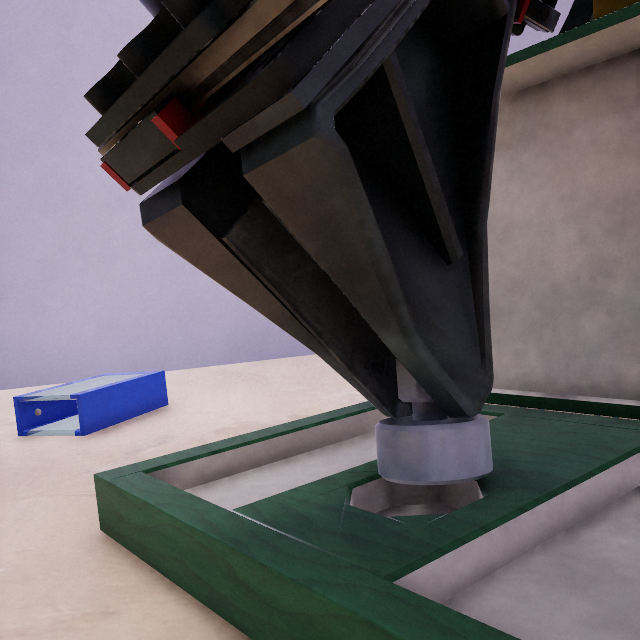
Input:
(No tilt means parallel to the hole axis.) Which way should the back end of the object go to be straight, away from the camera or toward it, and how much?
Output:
Toward the camera, 7 degrees.
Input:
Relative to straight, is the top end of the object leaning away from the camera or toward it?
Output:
It leans 7 degrees away from the camera.
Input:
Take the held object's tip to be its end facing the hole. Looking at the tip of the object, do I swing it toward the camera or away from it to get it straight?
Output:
Away
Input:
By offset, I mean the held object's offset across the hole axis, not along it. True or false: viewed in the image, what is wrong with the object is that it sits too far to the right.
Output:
True
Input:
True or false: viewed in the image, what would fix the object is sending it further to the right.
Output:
False
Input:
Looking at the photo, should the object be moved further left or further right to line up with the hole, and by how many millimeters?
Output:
Further left, 5.0 mm
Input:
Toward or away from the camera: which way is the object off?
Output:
Away from the camera
